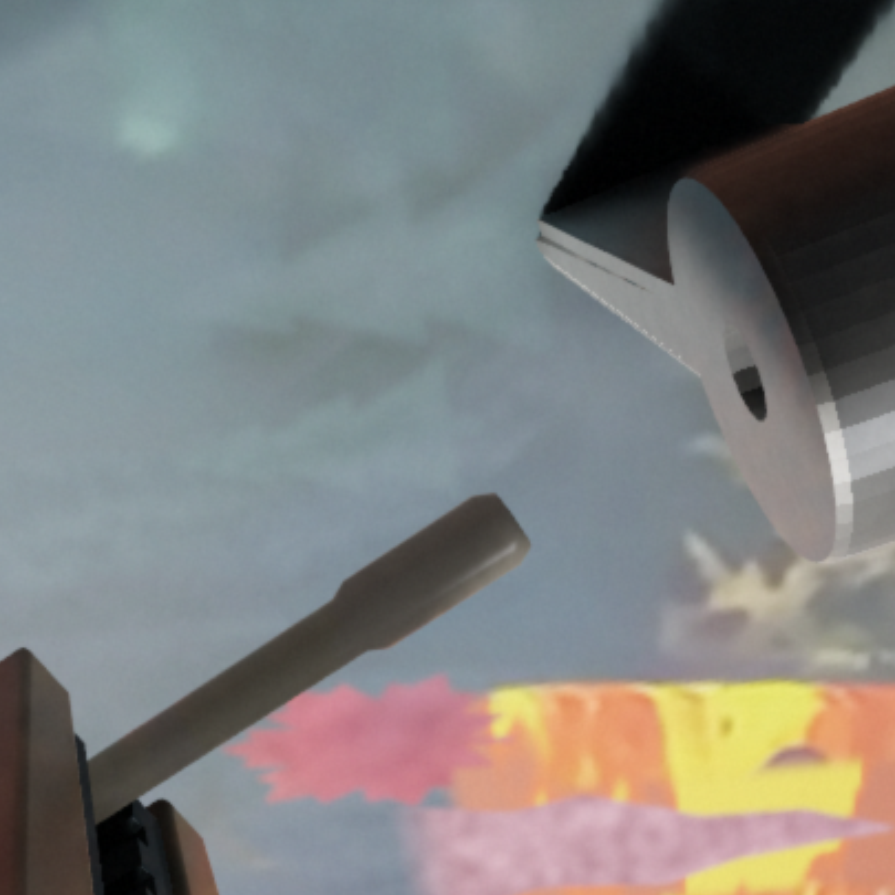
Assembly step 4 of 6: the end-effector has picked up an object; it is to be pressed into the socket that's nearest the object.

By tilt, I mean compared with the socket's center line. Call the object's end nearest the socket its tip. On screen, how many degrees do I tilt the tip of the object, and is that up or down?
14°, down
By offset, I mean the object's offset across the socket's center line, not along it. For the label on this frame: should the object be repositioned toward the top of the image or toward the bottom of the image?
Top
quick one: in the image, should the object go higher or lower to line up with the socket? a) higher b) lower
a
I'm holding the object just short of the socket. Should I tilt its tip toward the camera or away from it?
Toward the camera.
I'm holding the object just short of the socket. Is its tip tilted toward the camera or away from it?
Away from the camera.
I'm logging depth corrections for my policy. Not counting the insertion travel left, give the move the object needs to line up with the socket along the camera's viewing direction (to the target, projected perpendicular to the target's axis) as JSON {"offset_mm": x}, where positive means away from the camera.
{"offset_mm": -1}
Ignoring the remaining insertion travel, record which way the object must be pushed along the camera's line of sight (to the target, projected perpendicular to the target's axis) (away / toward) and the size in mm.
Toward, 1 mm
